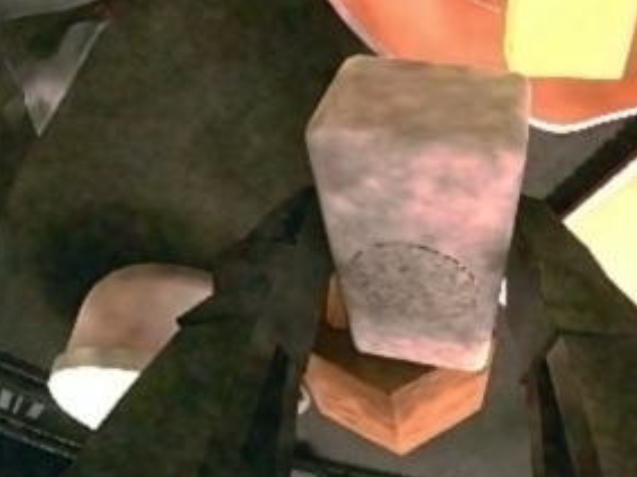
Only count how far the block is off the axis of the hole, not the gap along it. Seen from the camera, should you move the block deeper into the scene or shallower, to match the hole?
Deeper
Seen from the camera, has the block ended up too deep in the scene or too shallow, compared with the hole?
Too shallow
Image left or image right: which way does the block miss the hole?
Image right
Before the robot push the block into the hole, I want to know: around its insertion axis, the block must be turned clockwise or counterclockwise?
Counterclockwise
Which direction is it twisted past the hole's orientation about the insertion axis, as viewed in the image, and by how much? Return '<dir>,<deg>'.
clockwise,13
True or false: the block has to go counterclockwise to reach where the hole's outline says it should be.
True.
